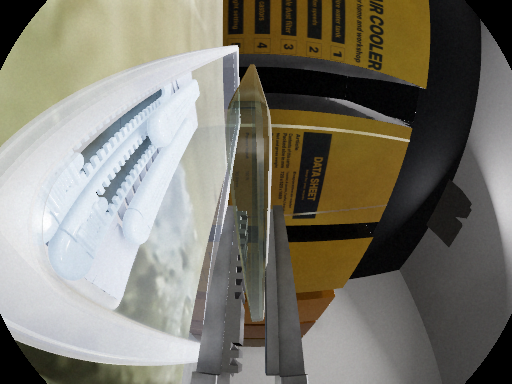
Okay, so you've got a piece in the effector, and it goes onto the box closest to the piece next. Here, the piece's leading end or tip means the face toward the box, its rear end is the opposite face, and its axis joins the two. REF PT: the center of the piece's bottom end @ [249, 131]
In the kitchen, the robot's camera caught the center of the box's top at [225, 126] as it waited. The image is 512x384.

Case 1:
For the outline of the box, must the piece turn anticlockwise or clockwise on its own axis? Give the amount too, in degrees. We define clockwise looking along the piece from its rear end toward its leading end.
5° anticlockwise
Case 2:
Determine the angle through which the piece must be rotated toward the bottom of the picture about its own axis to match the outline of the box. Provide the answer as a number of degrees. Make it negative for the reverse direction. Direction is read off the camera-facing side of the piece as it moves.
5
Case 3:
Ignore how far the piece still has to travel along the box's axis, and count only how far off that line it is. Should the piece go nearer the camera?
Yes
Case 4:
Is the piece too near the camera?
No
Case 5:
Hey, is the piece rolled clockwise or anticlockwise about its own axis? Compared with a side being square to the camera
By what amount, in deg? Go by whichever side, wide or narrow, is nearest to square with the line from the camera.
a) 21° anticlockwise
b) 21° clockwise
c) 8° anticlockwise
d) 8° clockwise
a
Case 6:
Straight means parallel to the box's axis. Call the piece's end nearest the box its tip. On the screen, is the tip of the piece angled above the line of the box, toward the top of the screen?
No
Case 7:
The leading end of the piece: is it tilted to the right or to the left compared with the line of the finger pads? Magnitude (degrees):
Can't tell exactly from this view: probably between 93° left and 64° left. A closer look or another angle would help.
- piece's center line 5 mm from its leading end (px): [255, 131]
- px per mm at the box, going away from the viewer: 0.2
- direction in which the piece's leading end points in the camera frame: [-1.00, 0.02, 0.00]
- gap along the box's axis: 18 mm
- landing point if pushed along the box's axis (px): [230, 131]
